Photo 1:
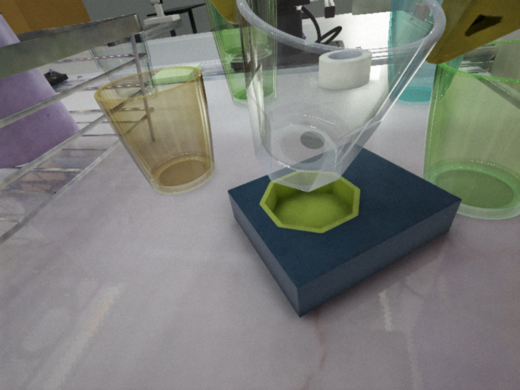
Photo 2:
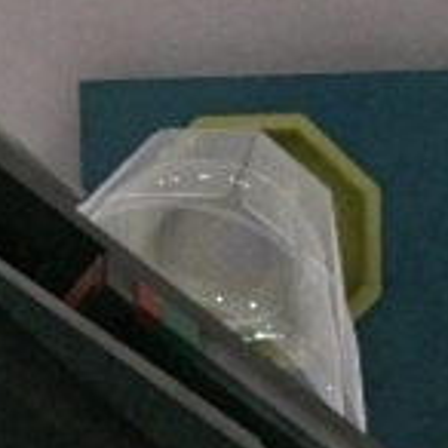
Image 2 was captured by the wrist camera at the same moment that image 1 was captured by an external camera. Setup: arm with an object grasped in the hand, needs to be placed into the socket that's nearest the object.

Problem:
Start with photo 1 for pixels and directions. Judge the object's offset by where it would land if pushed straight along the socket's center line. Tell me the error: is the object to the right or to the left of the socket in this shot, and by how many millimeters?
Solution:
To the left, 4.3 millimeters
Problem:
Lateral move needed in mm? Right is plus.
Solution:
4.3 mm
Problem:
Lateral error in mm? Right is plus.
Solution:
-4.3 mm
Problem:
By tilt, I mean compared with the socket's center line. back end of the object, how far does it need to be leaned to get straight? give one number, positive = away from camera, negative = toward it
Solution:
+17°
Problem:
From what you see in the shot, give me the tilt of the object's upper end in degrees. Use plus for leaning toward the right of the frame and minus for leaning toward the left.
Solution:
12°
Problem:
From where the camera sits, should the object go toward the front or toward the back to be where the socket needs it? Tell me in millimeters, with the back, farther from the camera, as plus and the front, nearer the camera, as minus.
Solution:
-2.6 mm
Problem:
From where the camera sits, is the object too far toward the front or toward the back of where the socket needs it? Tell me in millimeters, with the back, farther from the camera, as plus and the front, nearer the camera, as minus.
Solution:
+2.6 mm
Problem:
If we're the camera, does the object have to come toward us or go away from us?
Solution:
toward us
